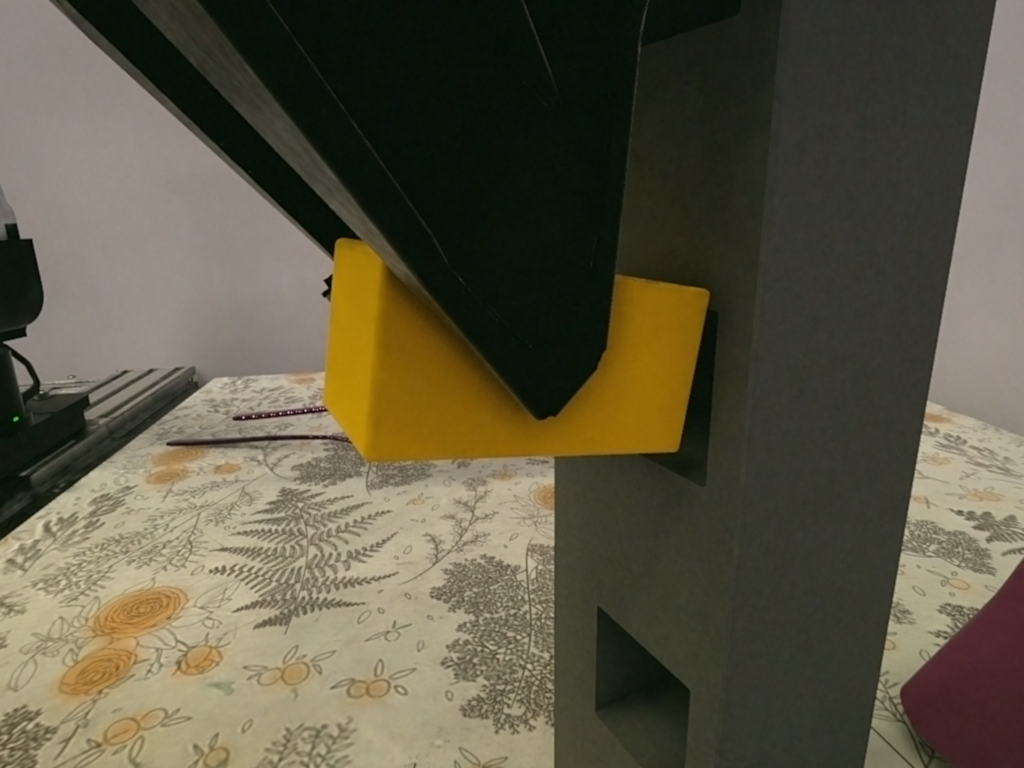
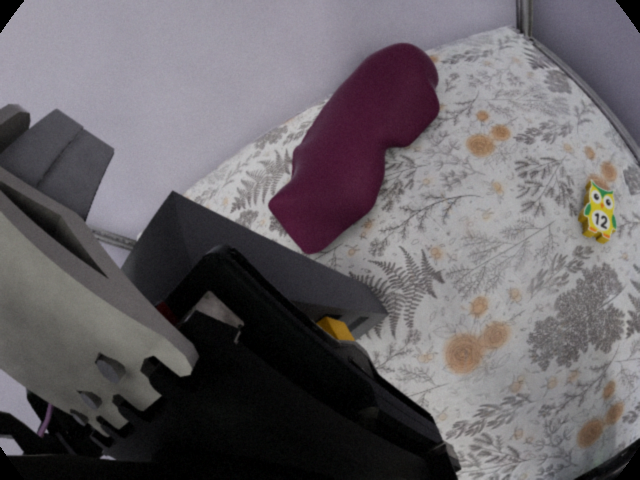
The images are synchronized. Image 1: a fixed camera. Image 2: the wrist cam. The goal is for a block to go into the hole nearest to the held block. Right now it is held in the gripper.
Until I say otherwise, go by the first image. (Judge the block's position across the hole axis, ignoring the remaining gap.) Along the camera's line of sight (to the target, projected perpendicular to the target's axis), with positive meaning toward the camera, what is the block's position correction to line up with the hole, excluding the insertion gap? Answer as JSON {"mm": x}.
{"mm": -4.1}
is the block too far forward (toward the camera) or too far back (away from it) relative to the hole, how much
too far forward, 4.1 mm
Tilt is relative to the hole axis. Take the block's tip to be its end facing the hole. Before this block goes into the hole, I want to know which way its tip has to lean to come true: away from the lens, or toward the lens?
Toward the lens
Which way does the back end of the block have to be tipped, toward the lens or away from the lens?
Away from the lens
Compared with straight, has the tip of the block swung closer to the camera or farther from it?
farther
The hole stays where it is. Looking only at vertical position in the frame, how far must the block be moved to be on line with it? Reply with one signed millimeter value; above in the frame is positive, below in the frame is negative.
-4.5 mm
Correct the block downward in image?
Yes
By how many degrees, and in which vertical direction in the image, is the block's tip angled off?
10° down
